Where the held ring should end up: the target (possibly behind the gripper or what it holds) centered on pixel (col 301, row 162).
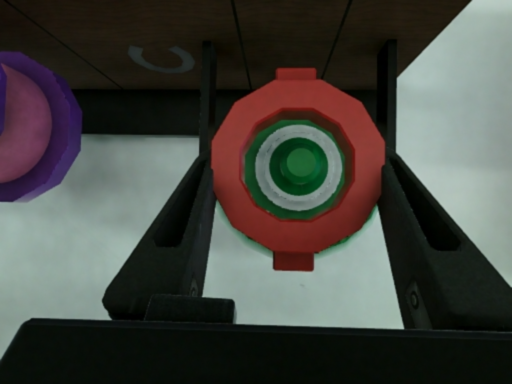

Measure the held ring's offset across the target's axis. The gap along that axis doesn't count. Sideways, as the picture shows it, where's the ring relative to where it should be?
Too far left

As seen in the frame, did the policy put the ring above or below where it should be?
Below
